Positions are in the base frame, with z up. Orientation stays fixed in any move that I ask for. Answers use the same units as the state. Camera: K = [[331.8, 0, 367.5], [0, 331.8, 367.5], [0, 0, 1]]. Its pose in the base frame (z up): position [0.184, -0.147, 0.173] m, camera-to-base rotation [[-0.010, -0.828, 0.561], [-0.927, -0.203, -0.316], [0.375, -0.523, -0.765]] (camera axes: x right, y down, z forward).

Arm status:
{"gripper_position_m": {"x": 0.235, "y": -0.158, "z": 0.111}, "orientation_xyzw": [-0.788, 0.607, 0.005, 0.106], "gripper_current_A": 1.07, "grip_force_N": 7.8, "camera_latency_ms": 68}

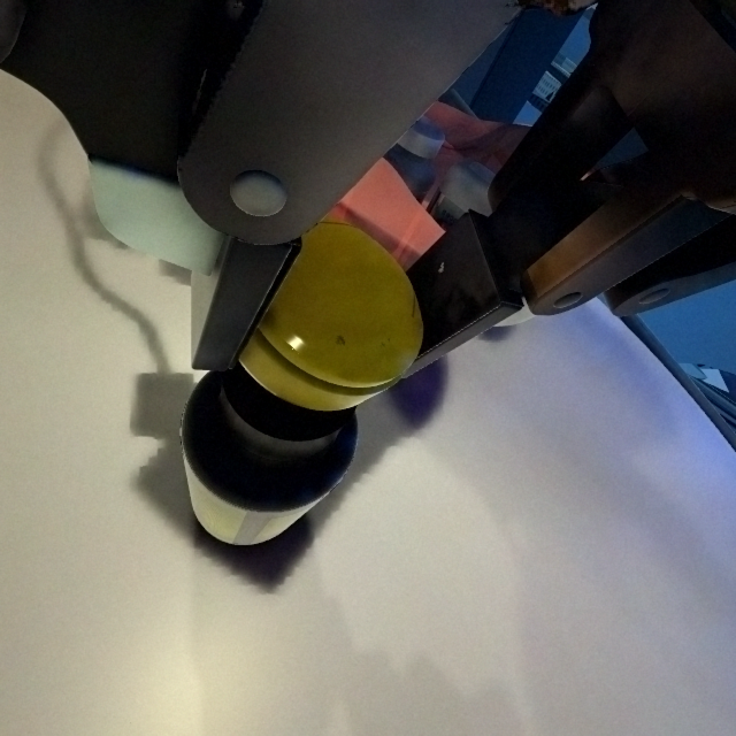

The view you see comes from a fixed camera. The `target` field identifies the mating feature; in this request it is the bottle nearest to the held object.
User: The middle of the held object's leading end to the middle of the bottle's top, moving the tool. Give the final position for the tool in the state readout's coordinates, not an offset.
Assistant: {"x": 0.226, "y": -0.156, "z": 0.103}

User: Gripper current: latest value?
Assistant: 1.07 A
